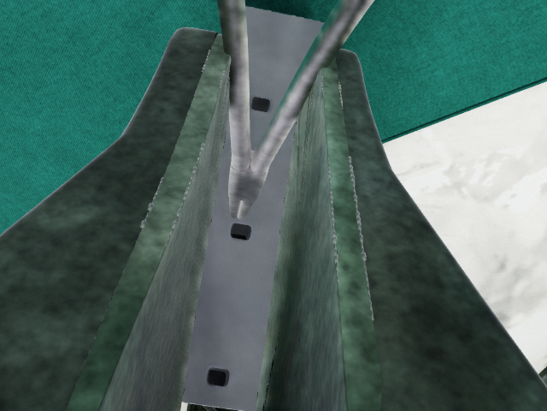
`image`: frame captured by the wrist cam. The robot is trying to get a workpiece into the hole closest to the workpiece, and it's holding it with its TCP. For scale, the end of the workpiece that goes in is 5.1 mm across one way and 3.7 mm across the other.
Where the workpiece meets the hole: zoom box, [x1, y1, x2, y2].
[180, 170, 290, 280]
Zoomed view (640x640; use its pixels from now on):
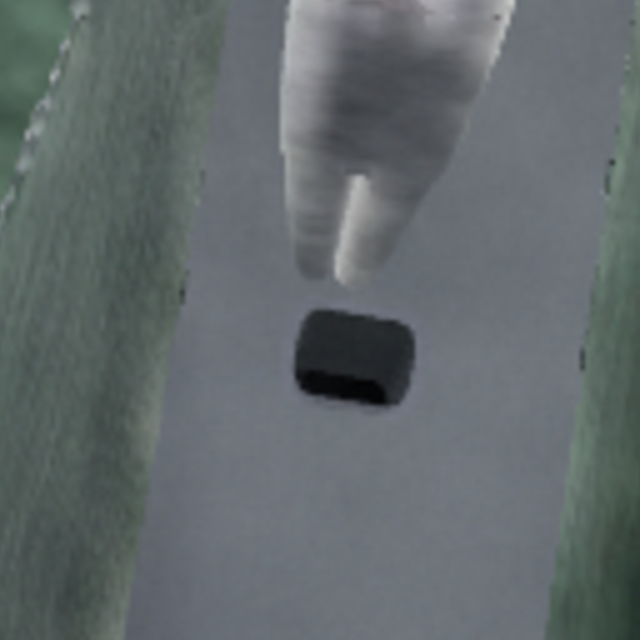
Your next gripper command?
Move the workpiece 3.6 mm to the right and 3.0 mm toward the top of the picture. Then slide it straight in.
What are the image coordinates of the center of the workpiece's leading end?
(334, 263)
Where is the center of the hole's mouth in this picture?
(354, 357)
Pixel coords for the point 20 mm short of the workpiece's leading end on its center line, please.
(371, 117)
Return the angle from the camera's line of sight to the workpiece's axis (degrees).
15.9
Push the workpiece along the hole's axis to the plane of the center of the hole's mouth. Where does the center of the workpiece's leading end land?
(280, 415)
